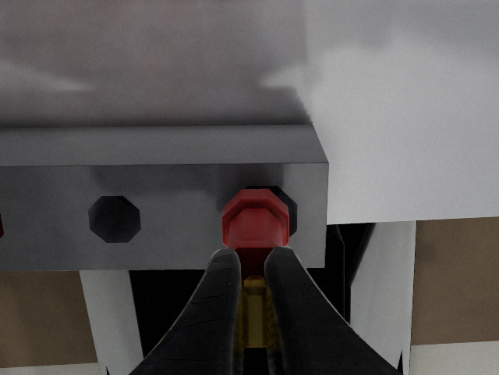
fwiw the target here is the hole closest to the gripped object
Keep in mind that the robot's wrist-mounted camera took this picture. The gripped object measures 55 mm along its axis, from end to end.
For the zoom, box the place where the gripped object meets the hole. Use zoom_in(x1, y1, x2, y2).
zoom_in(120, 115, 380, 375)
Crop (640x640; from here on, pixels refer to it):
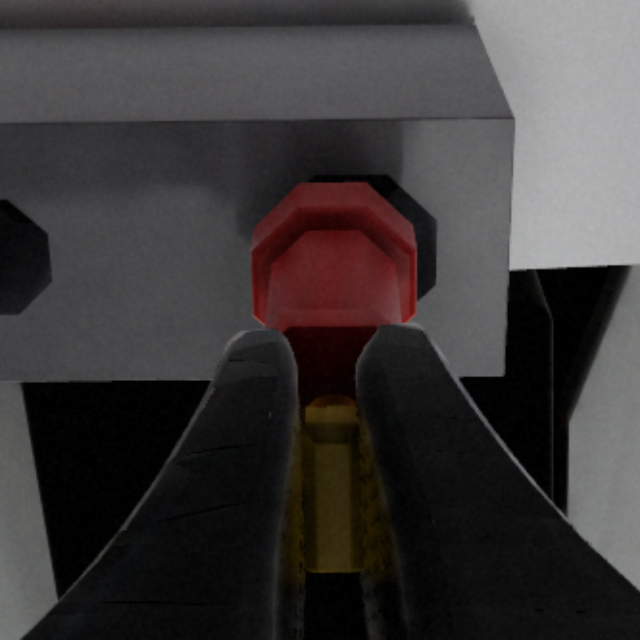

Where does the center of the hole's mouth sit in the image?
(351, 254)

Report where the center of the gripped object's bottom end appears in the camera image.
(334, 253)

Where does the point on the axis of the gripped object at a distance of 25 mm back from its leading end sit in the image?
(333, 346)

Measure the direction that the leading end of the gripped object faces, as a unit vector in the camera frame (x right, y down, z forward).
[0.01, -0.33, 0.94]

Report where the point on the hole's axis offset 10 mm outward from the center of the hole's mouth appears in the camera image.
(353, 289)

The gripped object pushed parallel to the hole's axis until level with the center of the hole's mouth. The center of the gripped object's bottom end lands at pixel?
(333, 233)

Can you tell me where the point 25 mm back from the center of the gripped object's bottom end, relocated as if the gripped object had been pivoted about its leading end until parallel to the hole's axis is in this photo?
(336, 354)

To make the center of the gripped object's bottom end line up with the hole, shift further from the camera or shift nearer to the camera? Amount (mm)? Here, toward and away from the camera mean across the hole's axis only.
2.9 mm further

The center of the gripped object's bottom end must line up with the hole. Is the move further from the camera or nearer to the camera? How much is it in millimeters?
2.9 mm further

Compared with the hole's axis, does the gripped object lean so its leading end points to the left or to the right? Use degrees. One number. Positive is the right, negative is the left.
1

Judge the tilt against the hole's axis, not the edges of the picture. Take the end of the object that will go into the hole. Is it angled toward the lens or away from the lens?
Away from the lens

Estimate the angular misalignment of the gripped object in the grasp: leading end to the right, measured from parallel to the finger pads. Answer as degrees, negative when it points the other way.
1
